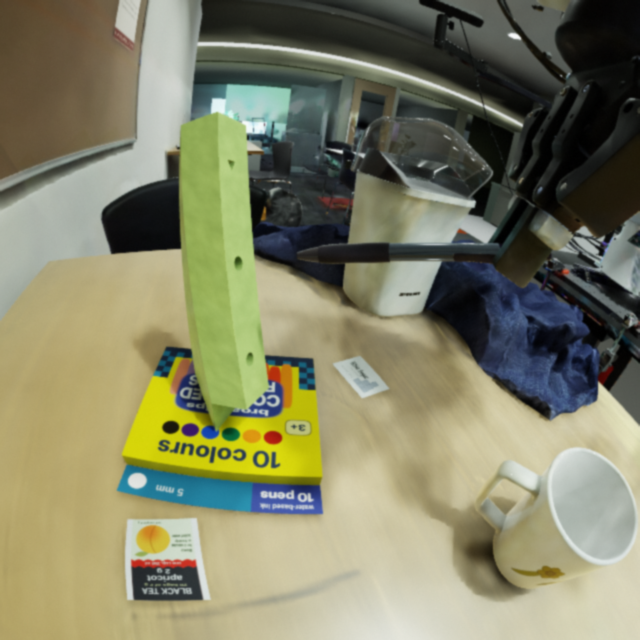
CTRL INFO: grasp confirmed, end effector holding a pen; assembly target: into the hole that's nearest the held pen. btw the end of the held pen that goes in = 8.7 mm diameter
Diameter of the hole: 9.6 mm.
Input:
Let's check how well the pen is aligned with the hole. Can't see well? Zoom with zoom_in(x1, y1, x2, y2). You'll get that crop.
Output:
zoom_in(200, 180, 380, 360)
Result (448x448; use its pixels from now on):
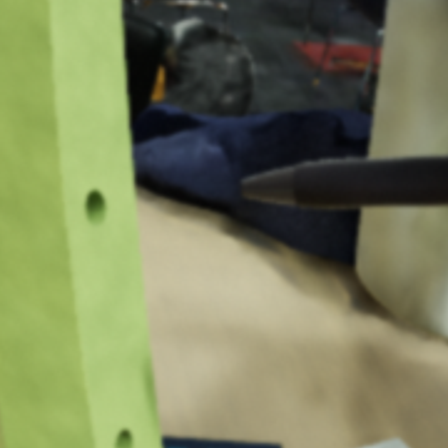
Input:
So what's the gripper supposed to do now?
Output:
Shift the pen 2.6 mm toward the bottom of the picture and 1.4 mm to the far side. Then push it straight in.
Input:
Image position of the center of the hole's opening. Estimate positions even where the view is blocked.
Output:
(95, 208)
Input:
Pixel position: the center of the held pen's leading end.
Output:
(242, 188)
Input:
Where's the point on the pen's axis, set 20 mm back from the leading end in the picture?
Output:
(324, 184)
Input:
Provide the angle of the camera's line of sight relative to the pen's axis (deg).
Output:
67
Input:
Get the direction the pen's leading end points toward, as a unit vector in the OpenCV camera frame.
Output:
[-0.95, -0.02, 0.32]
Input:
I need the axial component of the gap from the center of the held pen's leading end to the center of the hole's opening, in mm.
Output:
41.7
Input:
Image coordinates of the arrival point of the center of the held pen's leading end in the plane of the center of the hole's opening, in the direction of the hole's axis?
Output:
(92, 198)
